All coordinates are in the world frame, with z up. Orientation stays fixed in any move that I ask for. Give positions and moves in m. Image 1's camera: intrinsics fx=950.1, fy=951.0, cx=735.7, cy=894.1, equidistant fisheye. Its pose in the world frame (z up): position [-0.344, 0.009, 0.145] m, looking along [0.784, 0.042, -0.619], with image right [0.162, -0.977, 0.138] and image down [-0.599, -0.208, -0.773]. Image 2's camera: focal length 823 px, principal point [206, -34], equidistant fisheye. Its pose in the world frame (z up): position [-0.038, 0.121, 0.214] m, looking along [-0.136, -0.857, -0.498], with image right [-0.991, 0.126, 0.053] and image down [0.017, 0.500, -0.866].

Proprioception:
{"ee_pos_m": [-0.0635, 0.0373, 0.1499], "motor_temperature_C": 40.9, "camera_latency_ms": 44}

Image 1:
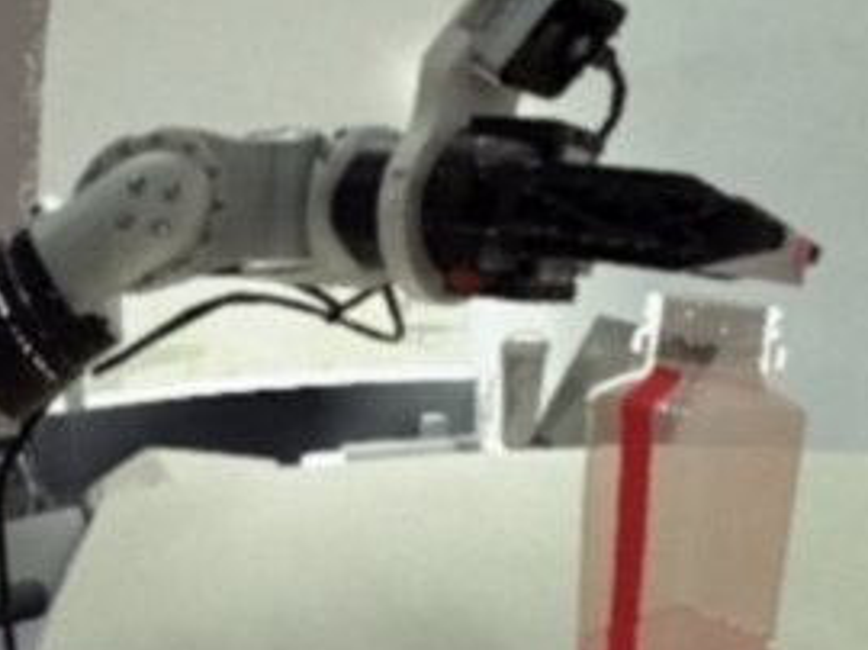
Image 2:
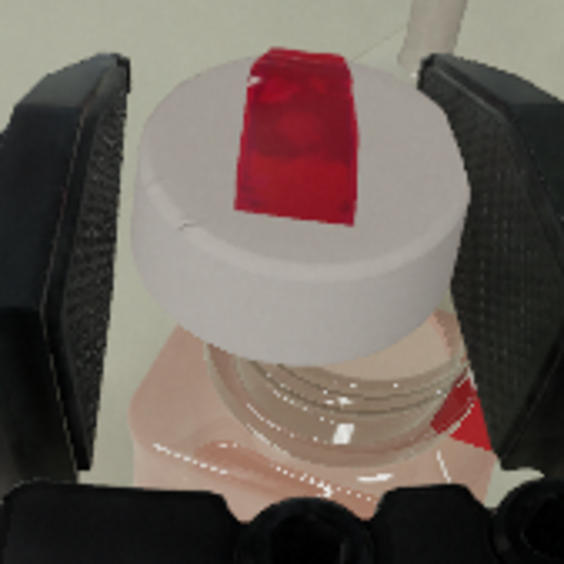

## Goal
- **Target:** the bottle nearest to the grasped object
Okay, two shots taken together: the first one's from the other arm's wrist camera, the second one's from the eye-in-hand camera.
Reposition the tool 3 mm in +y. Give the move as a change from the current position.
[0.0000, 0.0030, 0.0000]
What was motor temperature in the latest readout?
40.9 C
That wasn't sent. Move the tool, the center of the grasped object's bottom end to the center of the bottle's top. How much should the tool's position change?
[-0.0103, 0.0020, -0.0077]
